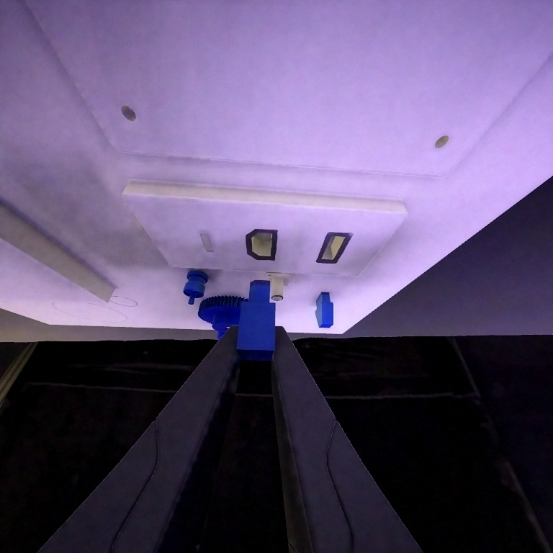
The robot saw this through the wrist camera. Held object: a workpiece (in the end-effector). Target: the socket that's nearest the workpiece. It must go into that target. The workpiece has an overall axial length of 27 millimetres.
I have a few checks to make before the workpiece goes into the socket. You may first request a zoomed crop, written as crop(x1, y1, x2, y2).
crop(170, 180, 370, 380)
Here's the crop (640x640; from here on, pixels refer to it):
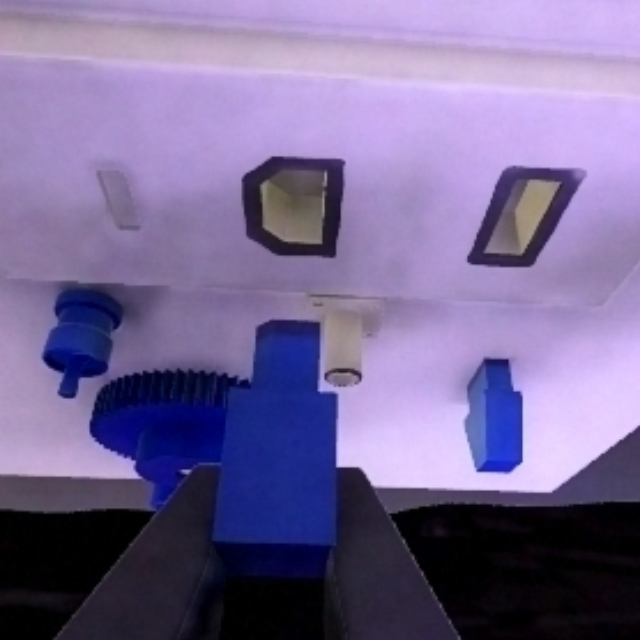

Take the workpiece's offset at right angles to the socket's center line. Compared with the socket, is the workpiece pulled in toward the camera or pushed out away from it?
Pulled in

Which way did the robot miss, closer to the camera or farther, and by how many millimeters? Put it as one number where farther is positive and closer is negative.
-2.0 mm
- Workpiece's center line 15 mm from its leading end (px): [280, 460]
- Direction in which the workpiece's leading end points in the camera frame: [0.01, -0.85, 0.53]

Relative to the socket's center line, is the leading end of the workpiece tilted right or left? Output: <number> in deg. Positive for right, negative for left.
0
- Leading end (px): [287, 351]
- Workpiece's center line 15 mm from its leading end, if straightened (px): [280, 460]
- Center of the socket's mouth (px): [292, 211]
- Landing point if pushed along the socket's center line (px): [297, 203]
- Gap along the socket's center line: 26.4 mm
